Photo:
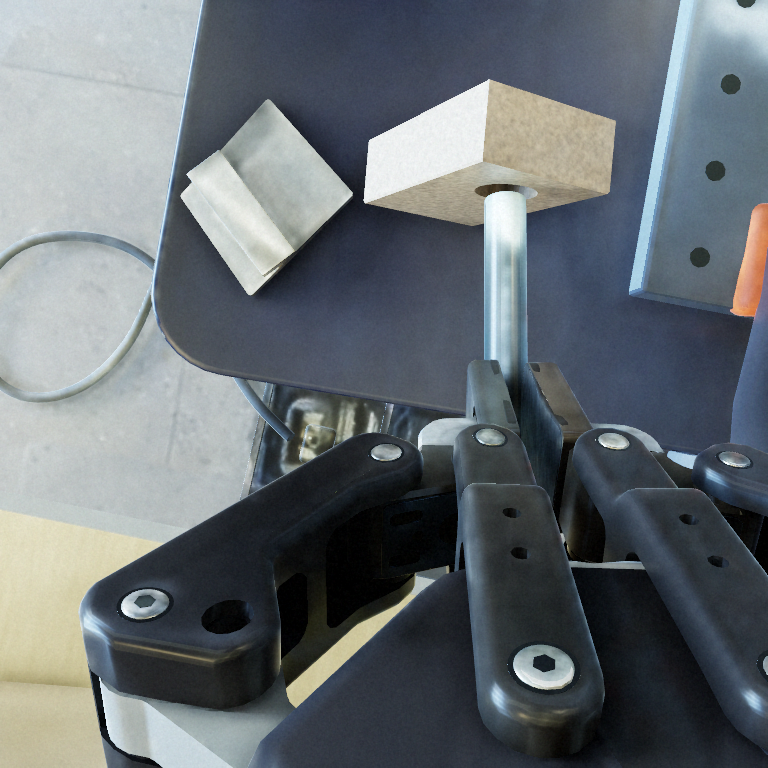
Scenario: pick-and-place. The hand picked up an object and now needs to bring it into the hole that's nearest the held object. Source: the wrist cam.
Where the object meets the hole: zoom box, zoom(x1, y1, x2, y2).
zoom(340, 50, 600, 310)
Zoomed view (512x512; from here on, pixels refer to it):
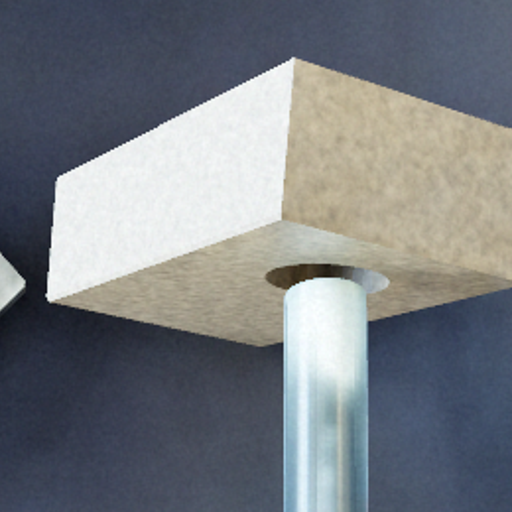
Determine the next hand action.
Tilt the object's back end 5° to the left and 10° further from the camera, pivoting on its leading end. Shift the object 5 mm further from the camera. Then slide it straight in.
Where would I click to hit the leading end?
x=325, y=293
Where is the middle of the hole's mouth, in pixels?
x=326, y=280
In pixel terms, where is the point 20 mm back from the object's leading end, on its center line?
x=325, y=448
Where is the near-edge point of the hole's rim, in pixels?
x=328, y=263
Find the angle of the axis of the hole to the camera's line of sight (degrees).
76°
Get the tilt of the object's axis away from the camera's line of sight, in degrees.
66°
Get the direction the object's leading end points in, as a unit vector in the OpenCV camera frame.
[0.03, -0.98, 0.19]
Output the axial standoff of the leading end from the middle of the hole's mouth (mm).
3 mm
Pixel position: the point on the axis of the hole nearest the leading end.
x=324, y=303
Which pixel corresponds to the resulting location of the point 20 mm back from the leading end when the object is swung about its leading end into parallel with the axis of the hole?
x=311, y=454
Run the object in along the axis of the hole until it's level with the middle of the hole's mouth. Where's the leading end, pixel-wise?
x=327, y=269
